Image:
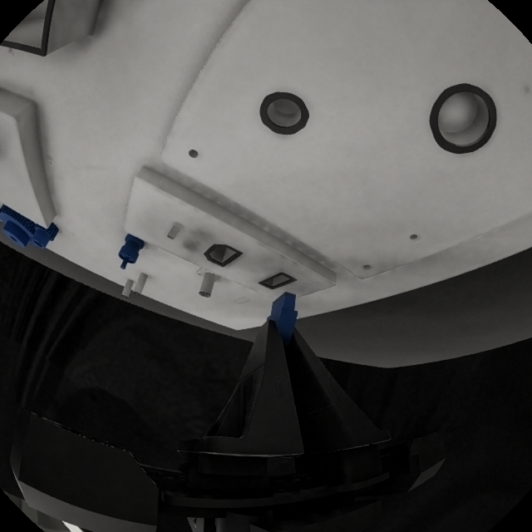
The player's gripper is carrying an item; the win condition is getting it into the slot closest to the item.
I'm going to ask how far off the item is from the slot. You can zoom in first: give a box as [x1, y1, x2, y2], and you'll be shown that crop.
[250, 260, 350, 360]
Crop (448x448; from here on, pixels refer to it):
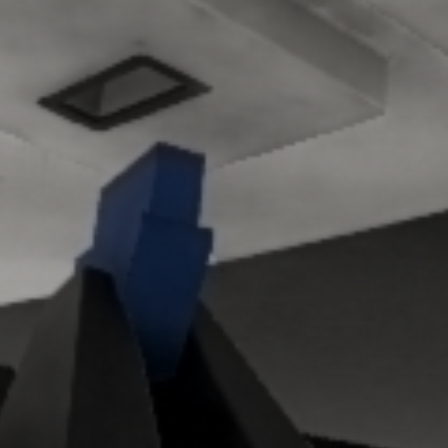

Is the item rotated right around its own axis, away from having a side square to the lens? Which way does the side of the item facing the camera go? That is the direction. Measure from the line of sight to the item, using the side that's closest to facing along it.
yes

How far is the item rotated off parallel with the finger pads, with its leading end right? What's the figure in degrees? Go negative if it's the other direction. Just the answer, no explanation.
0.6

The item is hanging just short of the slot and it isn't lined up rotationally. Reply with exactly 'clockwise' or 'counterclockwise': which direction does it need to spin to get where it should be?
clockwise

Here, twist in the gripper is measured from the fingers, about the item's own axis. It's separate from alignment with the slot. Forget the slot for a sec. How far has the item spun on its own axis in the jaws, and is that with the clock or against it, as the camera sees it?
7.2 degrees against the clock

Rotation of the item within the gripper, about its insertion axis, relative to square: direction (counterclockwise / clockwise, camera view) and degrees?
counterclockwise, 7.2°
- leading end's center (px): (150, 173)
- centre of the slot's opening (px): (119, 96)
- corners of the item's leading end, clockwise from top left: (100, 189), (158, 141), (206, 155), (143, 201)
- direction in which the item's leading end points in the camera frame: [0.15, -0.85, 0.51]
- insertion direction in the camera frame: [0.17, -0.87, 0.47]
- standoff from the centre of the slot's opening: 10 mm
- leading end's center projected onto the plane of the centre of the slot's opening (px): (161, 102)
